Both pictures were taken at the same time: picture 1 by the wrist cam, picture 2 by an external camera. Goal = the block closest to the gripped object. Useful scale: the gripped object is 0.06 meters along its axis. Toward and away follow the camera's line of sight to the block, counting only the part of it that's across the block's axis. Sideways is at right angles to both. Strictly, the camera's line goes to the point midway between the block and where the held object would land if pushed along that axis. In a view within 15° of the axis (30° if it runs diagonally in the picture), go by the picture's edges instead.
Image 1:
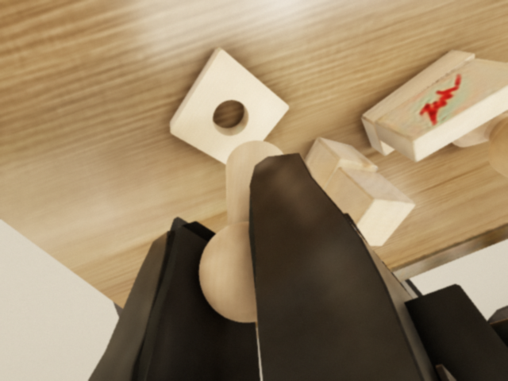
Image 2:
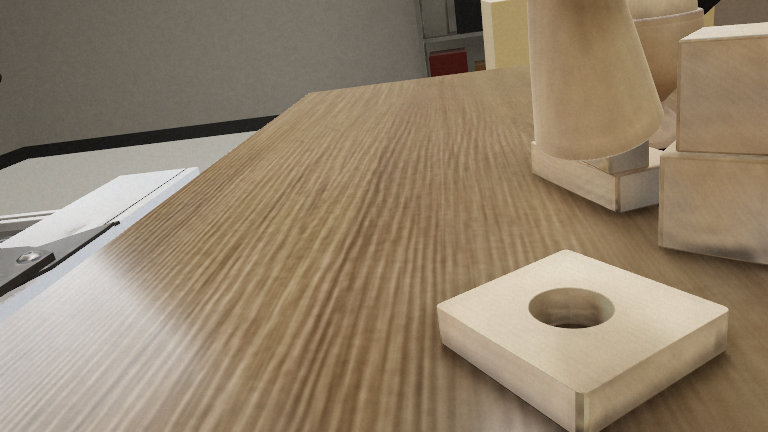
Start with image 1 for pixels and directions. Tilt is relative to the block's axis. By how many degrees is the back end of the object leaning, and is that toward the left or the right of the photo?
13°, toward the left.

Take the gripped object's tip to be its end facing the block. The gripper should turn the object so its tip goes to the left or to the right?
So the tip goes to the left.

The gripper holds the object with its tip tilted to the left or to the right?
The tip is tilted to the right.

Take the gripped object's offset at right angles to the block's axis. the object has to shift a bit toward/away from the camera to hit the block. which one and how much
toward, 6.2 mm

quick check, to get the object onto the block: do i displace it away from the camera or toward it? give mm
toward the camera, 6.2 mm

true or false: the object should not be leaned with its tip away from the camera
true

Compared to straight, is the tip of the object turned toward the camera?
No

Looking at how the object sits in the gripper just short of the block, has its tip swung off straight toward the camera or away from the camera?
Its tip has swung 14° away from the camera.
